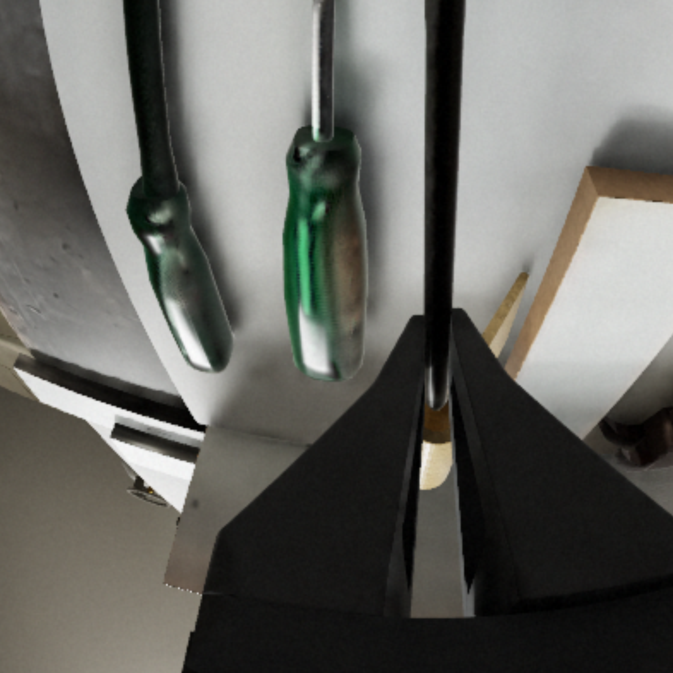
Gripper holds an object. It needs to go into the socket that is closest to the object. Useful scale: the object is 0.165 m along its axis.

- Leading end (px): (435, 408)
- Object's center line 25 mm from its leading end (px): (436, 349)
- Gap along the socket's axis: 2 mm
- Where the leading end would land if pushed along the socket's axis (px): (434, 411)
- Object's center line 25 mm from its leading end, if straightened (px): (445, 363)
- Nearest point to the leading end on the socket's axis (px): (437, 413)
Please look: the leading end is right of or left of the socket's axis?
Left
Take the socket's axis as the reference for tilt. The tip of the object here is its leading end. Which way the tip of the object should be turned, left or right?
It should be turned to the left.
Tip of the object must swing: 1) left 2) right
1
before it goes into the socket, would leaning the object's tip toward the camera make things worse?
yes
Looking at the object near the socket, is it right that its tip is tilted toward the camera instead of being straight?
Yes
